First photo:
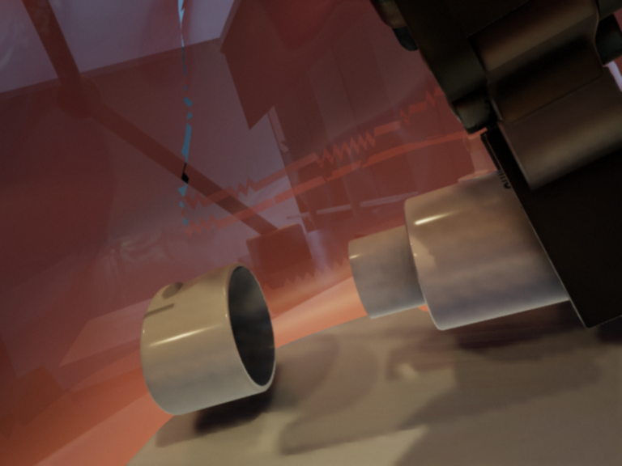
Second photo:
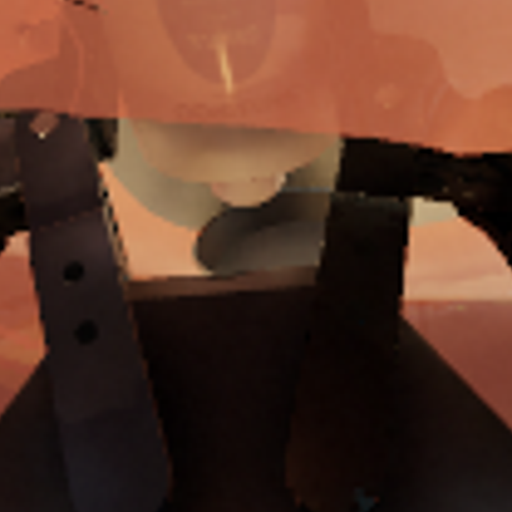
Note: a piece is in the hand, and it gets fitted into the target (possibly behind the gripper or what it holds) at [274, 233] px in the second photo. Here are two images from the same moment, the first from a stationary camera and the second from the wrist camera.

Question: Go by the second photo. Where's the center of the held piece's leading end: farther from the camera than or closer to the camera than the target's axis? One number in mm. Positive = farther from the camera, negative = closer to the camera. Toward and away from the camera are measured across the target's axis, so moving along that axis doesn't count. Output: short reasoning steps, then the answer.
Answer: The second photo: leading end at x=246, y=175, target at x=274, y=233
The first photo: leading end at x=361, y=279, target at x=253, y=322
Let g be the gap along the axis, d the offset away from the second photo's camera, and s the offset to the right in the second photo
s ≈ -0.8 mm
In the second photo it looks 14.8 mm out along the axis: 0.62 g + 0.78 d = 14.8
In the first photo it looks 25.6 mm out along the axis: 0.98 g + 0.09 d - 0.19 s = 25.6
Solving: g = 26.1 mm, d = -1.8 mm
Answer: -1.8

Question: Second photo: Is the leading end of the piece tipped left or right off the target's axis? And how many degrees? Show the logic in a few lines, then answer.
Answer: Leading end at x=246, y=175
10 mm back along its center line: x=241, y=147
If it were straight, that would be at x=235, y=148
The difference has a component of 6.4 px right
At about 4.33 px/mm, that's 6.4 / 4.33 = 1.5 mm
Its rear end leans asin(1.5 / 10) = 9° that way, so its leading end points left
Answer: 9° left

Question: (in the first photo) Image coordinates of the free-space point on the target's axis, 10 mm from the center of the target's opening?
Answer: x=295, y=309

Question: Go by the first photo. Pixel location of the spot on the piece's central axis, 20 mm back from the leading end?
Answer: x=449, y=254

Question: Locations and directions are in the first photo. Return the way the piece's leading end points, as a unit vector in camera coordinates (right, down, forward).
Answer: [-0.93, 0.28, 0.23]

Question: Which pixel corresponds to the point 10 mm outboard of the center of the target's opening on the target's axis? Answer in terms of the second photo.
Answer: x=264, y=209

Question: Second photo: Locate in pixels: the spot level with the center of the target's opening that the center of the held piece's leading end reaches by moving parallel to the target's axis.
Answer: x=274, y=239

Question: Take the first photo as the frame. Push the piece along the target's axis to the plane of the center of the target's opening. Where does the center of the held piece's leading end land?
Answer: x=250, y=313

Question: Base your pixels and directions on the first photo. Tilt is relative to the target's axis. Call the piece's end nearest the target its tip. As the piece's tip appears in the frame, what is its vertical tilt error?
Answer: Tip tilted up

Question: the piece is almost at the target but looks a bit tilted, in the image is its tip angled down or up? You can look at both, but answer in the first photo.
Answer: its tip is angled up.

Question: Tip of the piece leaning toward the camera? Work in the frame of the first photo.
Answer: No
